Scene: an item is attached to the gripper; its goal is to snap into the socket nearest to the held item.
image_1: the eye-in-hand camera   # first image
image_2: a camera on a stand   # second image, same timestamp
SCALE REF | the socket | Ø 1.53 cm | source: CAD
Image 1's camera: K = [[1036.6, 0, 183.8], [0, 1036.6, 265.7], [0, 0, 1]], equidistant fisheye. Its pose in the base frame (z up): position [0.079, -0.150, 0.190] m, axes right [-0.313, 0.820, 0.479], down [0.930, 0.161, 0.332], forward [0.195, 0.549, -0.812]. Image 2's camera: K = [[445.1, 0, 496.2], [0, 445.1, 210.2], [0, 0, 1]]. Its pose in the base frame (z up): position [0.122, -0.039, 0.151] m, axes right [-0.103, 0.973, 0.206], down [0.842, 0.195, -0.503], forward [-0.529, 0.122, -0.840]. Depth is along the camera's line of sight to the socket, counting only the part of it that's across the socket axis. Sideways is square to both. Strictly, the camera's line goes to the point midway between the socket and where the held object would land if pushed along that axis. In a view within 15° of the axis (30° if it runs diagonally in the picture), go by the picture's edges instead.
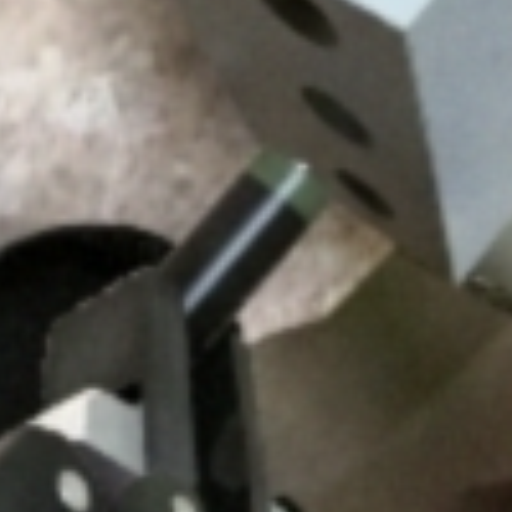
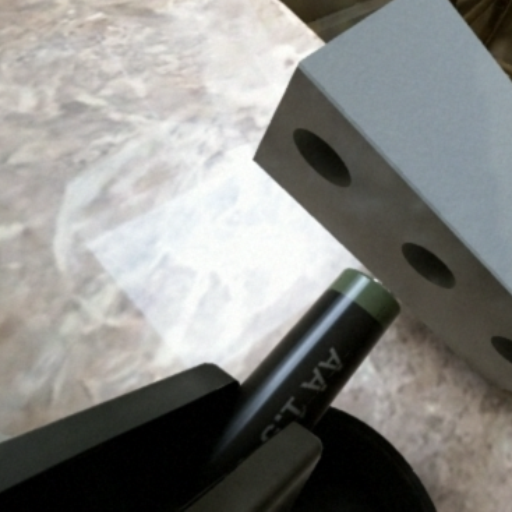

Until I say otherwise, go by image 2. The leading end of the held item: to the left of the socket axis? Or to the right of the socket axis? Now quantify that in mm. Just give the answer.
Left, 5.7 mm
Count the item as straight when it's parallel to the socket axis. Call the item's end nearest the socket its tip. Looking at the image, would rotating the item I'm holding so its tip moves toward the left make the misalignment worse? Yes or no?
Yes
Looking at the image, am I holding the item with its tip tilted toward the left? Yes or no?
Yes
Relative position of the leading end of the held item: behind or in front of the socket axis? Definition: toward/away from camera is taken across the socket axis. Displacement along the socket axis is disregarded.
In front
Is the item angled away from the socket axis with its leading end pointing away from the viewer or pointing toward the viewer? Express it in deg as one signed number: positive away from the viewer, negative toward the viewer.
-1
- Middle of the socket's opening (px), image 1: (336, 117)
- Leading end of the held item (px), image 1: (301, 167)
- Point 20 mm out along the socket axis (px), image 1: (260, 207)
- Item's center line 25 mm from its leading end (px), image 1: (199, 289)
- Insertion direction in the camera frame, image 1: [0.64, -0.76, 0.07]
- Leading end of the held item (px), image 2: (377, 285)
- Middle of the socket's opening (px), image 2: (428, 266)
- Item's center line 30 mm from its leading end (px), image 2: (262, 424)
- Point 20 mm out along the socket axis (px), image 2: (369, 338)
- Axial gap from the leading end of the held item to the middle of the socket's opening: 12.3 mm
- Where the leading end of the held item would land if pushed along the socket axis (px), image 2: (414, 242)
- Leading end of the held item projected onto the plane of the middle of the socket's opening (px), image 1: (349, 109)
